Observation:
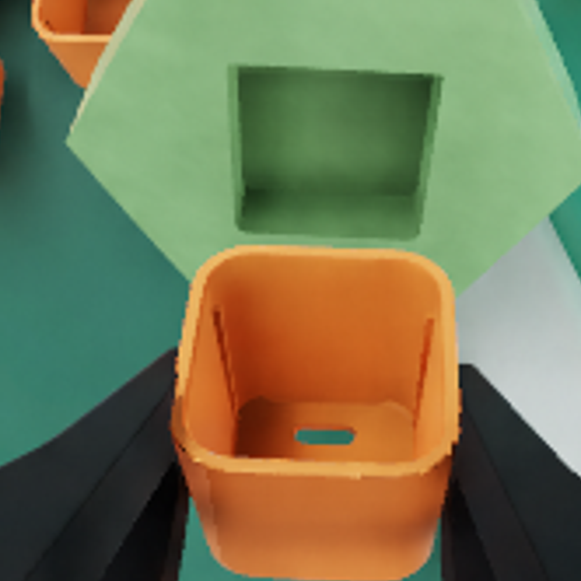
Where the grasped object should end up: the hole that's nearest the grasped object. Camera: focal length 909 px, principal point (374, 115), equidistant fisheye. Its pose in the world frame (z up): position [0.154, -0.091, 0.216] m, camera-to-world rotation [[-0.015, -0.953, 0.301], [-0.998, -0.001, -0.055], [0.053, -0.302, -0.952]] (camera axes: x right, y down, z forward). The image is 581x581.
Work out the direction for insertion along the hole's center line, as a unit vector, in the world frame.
[0.83, -0.04, -0.56]
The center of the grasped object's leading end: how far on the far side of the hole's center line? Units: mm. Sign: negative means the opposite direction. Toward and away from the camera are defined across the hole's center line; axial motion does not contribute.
1.8
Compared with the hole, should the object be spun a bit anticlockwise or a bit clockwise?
clockwise
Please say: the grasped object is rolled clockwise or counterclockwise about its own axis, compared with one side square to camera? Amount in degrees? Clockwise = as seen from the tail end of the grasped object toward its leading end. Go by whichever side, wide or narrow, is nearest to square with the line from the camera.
3° counterclockwise
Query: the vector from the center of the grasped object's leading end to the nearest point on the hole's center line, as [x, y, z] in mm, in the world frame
[1.0, 0.5, 1.5]
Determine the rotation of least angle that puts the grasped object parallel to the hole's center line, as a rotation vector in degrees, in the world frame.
[1, 2, 1]
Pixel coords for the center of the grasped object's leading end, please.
(326, 327)
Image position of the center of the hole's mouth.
(330, 159)
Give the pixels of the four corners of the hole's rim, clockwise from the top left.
(226, 64), (443, 74), (420, 241), (234, 232)
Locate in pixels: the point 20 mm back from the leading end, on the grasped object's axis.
(318, 452)
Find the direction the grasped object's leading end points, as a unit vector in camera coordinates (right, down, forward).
[0.01, -0.64, 0.77]
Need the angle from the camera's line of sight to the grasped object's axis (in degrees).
53
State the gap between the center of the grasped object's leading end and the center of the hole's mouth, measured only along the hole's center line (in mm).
33.8
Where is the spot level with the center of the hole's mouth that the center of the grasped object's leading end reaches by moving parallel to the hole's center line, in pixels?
(333, 168)
